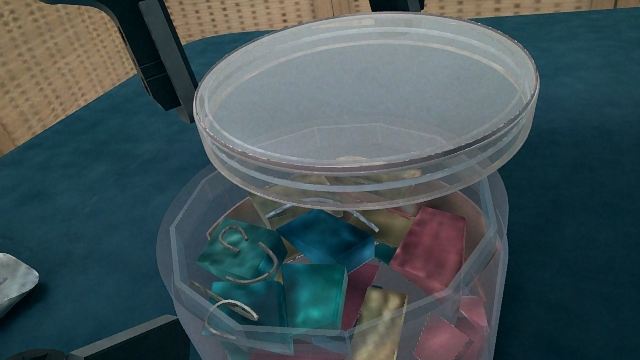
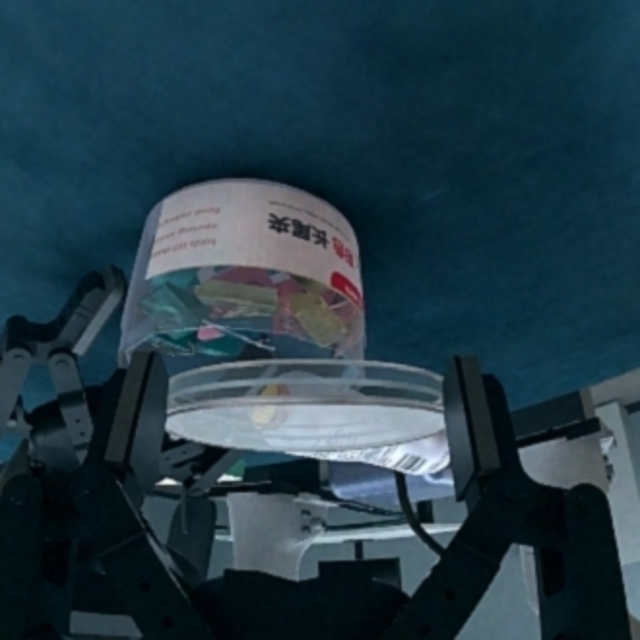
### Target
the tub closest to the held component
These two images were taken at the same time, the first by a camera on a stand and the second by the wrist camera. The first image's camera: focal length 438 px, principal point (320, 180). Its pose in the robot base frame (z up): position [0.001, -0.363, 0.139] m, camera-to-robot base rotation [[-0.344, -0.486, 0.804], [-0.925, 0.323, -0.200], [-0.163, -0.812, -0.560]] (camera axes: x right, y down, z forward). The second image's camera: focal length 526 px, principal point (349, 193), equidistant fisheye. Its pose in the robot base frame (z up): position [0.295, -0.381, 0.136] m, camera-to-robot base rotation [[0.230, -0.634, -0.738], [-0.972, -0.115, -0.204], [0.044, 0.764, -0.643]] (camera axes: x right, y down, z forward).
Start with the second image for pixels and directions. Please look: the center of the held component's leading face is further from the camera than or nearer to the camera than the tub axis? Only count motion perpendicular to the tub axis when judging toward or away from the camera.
nearer

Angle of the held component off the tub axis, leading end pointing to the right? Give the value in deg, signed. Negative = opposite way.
-1

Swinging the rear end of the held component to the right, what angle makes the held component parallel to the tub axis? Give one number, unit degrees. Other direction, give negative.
-1

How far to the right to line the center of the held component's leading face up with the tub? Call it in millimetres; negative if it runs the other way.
-24.1

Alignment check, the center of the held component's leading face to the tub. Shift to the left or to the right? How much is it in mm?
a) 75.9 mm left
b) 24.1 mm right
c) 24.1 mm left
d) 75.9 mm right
c

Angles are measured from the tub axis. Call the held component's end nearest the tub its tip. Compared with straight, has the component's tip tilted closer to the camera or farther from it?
Closer to the camera.

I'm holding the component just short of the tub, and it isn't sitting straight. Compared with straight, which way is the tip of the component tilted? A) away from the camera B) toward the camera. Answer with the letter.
B
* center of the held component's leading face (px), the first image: (359, 104)
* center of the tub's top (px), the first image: (325, 199)
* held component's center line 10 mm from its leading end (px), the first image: (357, 75)
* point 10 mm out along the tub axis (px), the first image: (320, 170)
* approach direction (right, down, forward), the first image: [0.16, 0.81, 0.56]
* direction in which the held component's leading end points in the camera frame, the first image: [0.12, 0.78, 0.62]
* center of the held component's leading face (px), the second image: (306, 400)
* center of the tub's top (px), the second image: (241, 376)
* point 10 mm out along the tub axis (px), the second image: (240, 400)
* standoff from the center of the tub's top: 15.0 mm
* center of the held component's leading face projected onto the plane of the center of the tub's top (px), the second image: (306, 360)
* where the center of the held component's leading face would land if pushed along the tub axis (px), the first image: (364, 145)

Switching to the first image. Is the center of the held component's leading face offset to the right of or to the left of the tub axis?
right

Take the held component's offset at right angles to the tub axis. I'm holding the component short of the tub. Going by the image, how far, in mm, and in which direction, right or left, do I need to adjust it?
14.5 mm, left

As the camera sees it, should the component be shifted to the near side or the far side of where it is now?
the near side

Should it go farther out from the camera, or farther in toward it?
Farther in toward the camera, 26.7 mm.
